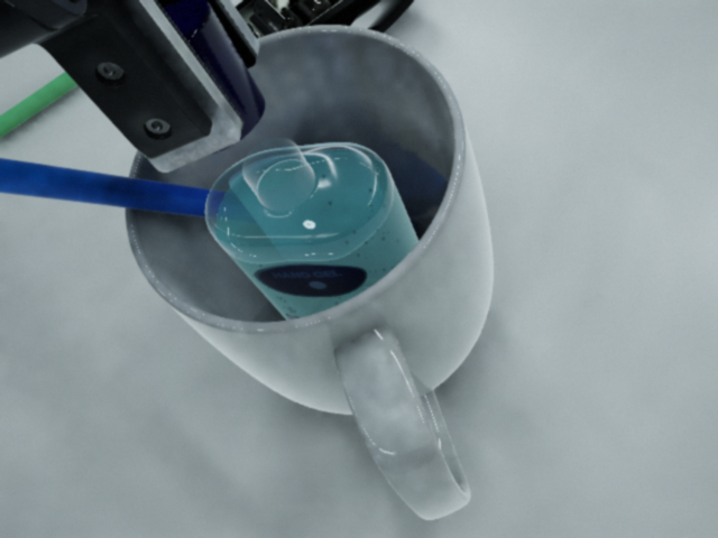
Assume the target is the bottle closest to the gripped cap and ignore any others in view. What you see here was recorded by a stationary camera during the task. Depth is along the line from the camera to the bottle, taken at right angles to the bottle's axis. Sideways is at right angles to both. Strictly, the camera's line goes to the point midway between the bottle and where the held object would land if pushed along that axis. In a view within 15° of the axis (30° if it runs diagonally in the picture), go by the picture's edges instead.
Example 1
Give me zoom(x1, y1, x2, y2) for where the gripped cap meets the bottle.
zoom(120, 0, 390, 270)
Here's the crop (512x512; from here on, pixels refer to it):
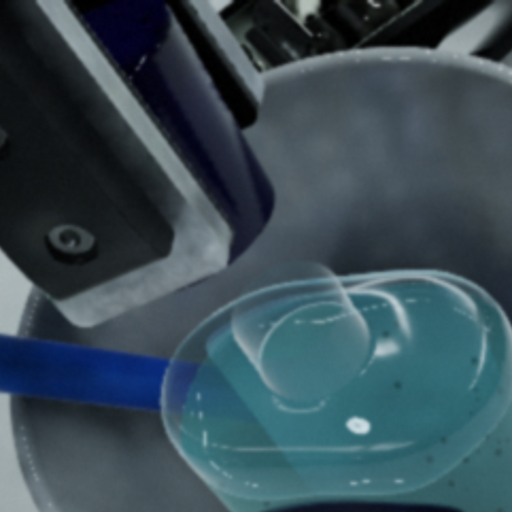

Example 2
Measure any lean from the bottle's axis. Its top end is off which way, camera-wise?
Away from the camera.

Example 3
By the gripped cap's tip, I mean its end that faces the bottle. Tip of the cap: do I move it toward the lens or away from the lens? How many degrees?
Away from the lens, 15°

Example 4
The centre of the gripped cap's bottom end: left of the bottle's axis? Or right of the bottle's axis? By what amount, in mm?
4.0 mm left

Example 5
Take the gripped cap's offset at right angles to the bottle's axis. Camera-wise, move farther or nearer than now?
Nearer

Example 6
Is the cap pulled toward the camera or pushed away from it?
pushed

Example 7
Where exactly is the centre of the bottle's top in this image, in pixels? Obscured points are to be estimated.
(312,353)

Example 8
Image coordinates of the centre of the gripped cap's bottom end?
(194,231)

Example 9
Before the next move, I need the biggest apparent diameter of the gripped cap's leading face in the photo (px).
183

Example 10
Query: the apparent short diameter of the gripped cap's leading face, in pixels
93

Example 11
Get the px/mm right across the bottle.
7.6

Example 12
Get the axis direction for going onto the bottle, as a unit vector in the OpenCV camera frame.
[0.27, 0.46, 0.85]

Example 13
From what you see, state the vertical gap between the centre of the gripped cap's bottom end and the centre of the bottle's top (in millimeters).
22.6

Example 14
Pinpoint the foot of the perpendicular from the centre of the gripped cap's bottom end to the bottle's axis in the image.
(247,252)

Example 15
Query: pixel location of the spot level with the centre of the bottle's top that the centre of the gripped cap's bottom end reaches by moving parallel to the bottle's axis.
(263,333)
